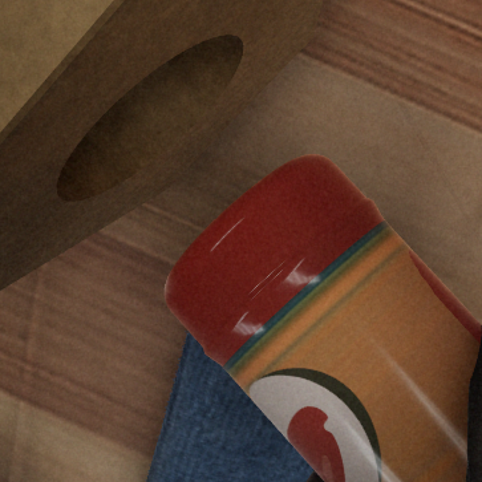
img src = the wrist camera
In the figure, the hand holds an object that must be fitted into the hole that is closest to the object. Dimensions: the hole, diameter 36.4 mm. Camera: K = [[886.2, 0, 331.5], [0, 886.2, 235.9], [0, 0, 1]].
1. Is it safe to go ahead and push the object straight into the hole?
No. Shift the object 2.6 mm toward the camera. Then slide it straight in.
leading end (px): (237, 217)
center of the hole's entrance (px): (154, 121)
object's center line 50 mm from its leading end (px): (458, 461)
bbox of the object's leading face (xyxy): [157, 147, 312, 286]
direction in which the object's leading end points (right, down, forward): [-0.67, -0.74, 0.07]
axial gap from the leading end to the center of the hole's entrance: 19.3 mm
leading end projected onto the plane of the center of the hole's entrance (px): (155, 126)
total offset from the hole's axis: 2.7 mm
